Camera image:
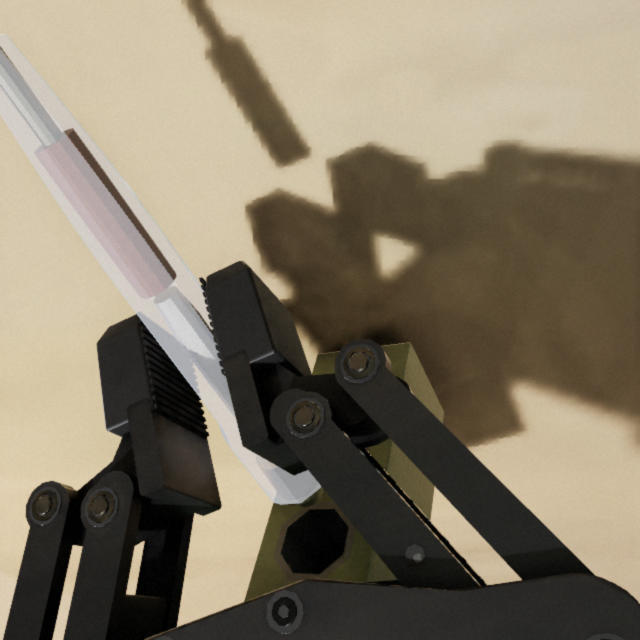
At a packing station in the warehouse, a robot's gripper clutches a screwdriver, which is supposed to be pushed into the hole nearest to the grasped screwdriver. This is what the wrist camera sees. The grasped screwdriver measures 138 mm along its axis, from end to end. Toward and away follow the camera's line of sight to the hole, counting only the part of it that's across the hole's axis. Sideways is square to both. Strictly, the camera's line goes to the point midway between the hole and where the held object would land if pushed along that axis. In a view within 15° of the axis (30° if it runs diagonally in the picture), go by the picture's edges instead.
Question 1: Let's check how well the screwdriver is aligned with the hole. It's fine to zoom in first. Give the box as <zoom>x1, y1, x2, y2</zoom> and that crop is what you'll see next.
<zoom>200, 350, 490, 640</zoom>
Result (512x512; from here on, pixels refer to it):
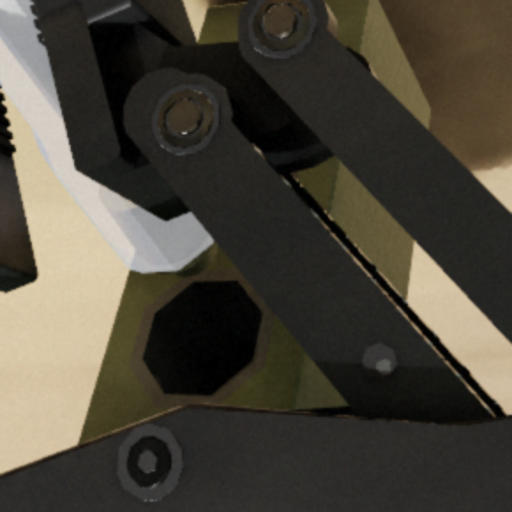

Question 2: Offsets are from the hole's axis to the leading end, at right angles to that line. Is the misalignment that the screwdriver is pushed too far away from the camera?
Yes

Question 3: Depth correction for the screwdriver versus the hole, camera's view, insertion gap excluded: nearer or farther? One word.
nearer

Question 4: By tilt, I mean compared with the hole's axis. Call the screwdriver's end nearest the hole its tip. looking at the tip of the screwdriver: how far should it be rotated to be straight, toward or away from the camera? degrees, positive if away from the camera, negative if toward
+6°

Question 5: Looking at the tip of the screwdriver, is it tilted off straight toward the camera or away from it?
Toward

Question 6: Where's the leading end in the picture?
[195, 257]

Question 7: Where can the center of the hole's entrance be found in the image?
[202, 336]

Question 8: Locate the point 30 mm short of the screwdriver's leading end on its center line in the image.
[61, 71]

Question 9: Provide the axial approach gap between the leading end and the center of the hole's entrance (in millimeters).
8 mm

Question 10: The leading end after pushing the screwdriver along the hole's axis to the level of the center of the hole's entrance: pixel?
[222, 292]

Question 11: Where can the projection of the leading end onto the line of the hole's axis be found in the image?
[173, 301]

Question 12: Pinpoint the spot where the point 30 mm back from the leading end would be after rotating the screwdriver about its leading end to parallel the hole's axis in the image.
[68, 90]
